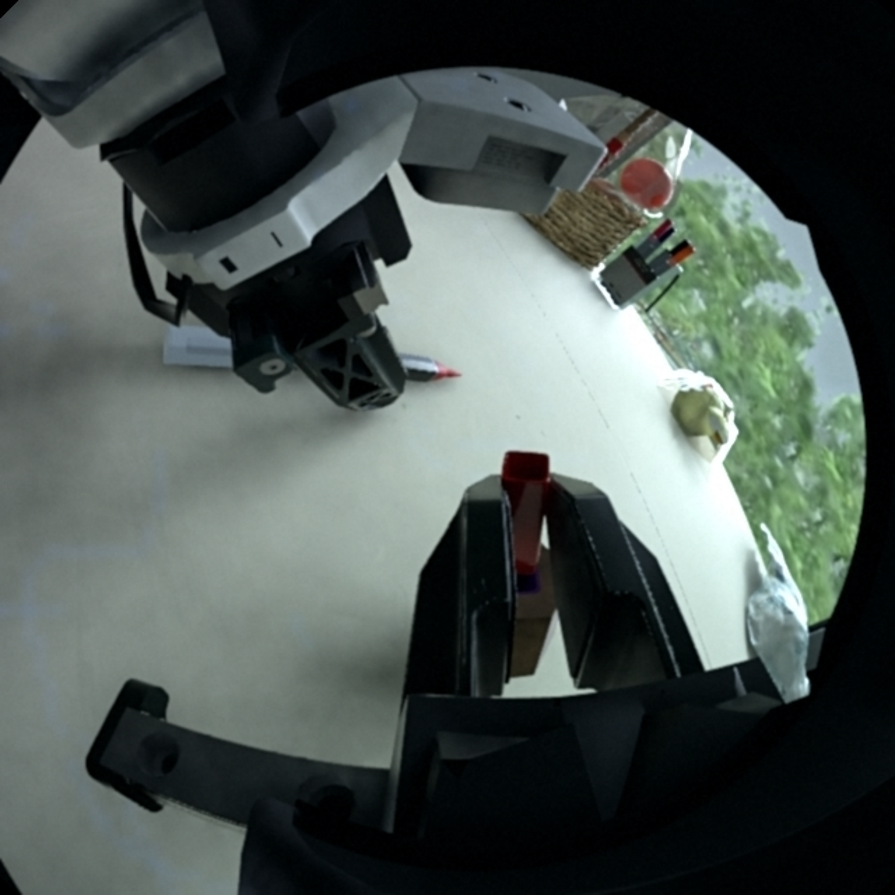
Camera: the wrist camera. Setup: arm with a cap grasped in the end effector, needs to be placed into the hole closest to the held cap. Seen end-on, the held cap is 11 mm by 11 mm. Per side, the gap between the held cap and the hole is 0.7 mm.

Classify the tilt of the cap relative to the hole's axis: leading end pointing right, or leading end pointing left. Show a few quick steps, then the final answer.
Leading end at [518, 561]
30 mm back along its center line: [524, 482]
If it were straight, that would be at [530, 477]
The difference has a component of 4.5 px left
At about 4.23 px/mm, that's 4.5 / 4.23 = 1.1 mm
Its rear end leans asin(1.1 / 30) = 2° that way, so its leading end points right
=> right
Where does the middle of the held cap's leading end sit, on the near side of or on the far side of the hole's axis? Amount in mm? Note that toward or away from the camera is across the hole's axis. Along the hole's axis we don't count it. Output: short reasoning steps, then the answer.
Leading end at [518, 561], hole at [514, 575]
Gap along the axis ≈ 6.7 mm
Pushed straight in, it lands at [516, 575]
Its miss has a component of 0.4 px to the near side
Scale that way ≈ 2.6 px/mm
Offset = 0.4 / 2.6 = 0.2 mm
=> near side, 0.2 mm
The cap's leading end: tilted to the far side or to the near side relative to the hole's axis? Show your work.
If it were straight, the cap would be seen about 42° from end-on
It's seen about 38° from end-on
Its rear end leans 42 - 38 = 4° to the near side, so its leading end points to the far side
=> far side
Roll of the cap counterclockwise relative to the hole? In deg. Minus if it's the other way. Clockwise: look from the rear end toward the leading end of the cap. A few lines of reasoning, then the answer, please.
Across its leading end, its midline runs from [500, 559] to [536, 562]
Matched to the hole, that would run from [500, 562] to [536, 559]
So it's rolled about 12° clockwise
=> -12
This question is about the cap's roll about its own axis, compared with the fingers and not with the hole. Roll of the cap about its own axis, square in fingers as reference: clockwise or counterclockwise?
clockwise
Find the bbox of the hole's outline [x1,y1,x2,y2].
[491, 558, 537, 592]
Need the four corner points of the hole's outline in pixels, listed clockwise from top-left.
[491, 560], [532, 558], [537, 590], [494, 592]
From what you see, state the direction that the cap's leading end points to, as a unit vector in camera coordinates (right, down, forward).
[0.06, 0.80, 0.60]
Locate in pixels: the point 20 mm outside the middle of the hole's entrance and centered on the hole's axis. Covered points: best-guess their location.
[521, 526]
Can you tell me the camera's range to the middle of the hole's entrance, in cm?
12.7 cm
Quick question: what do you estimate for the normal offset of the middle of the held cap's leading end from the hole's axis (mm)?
0.6 mm
